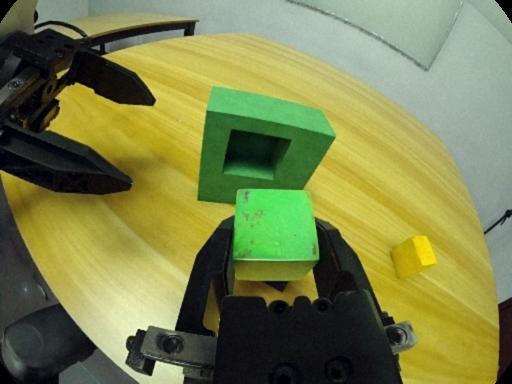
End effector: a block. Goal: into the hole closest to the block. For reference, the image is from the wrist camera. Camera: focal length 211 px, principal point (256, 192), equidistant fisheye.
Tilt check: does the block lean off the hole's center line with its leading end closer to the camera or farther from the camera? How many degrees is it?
1 degree closer
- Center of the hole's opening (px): (254, 157)

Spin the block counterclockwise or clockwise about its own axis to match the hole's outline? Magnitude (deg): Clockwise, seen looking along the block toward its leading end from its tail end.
13 degrees clockwise

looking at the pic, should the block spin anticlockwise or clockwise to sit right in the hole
clockwise
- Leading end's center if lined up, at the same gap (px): (259, 210)
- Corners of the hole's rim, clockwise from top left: (231, 128), (292, 139), (273, 180), (221, 173)
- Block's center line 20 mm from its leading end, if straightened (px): (274, 238)
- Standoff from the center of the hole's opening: 48.0 mm
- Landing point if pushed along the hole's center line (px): (264, 155)
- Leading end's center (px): (271, 208)

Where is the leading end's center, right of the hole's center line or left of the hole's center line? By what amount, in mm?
6.9 mm right

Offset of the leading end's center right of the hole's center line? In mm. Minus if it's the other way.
+6.9

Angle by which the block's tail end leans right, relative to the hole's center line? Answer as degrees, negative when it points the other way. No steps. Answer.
-5

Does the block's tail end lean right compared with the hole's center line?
No
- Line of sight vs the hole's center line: 42 degrees
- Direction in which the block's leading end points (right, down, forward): [0.01, -0.80, 0.60]

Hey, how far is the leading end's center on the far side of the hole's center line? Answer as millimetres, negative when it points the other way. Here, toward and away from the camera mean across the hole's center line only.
-0.8
